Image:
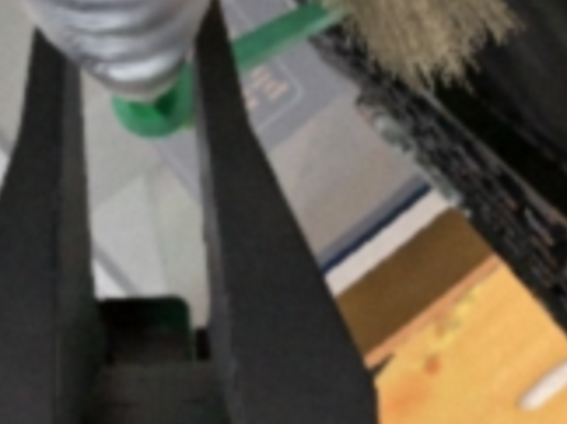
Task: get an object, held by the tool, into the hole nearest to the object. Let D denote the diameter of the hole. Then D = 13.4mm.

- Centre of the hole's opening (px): (151, 96)
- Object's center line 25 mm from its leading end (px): (144, 79)
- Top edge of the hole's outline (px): (151, 71)
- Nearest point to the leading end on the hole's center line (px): (148, 96)
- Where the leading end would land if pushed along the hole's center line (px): (152, 97)
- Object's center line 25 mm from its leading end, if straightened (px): (123, 97)
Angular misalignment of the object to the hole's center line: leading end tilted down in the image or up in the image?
Down
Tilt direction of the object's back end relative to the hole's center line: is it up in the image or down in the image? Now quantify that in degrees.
Up, 9 degrees
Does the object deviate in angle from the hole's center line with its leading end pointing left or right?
Left
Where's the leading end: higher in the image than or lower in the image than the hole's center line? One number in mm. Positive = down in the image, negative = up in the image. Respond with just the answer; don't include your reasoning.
0.1
